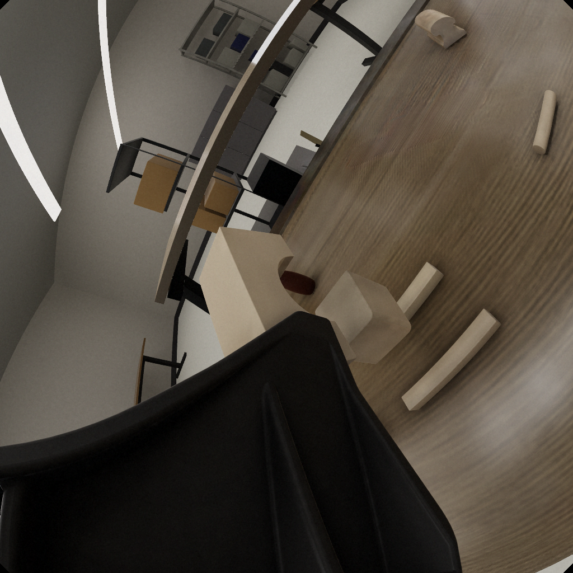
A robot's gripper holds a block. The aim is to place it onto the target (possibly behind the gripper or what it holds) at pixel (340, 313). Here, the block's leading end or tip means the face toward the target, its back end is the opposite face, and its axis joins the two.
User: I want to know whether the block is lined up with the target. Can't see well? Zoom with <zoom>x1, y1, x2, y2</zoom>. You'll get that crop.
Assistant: <zoom>160, 180, 430, 450</zoom>
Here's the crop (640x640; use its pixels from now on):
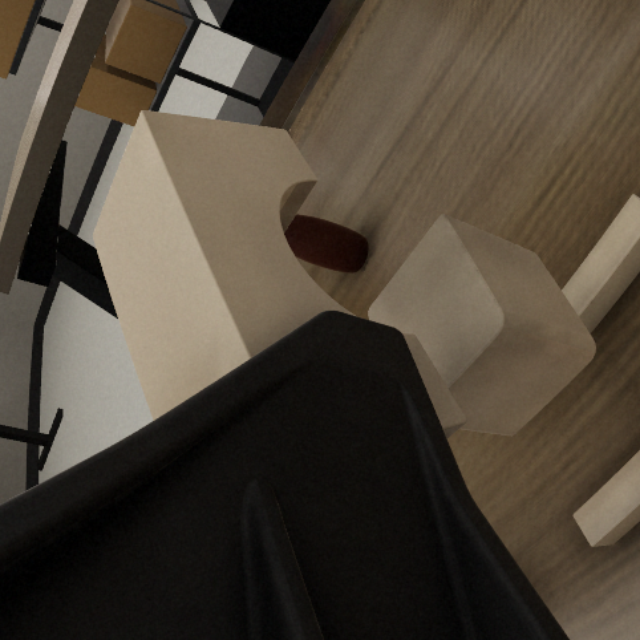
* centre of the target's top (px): [427, 315]
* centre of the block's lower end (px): [321, 311]
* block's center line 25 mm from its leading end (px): [189, 319]
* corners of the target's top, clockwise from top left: [441, 210], [509, 322], [409, 425], [363, 310]
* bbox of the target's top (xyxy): [363, 210, 509, 425]
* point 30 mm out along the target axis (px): [291, 276]
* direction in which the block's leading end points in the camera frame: [0.79, 0.01, 0.62]
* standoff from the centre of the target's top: 22.8 mm
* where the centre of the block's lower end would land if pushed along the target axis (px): [421, 337]

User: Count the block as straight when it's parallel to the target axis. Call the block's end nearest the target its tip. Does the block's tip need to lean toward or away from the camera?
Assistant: It needs to lean toward the camera.

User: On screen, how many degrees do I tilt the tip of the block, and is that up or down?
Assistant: 14°, down

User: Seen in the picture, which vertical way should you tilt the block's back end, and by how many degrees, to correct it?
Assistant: Up, 14°

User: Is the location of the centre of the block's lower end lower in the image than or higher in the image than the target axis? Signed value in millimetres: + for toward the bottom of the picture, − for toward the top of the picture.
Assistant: +4.3

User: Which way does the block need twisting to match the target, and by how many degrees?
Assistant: Counterclockwise, 5°

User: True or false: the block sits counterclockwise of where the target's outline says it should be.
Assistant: False.
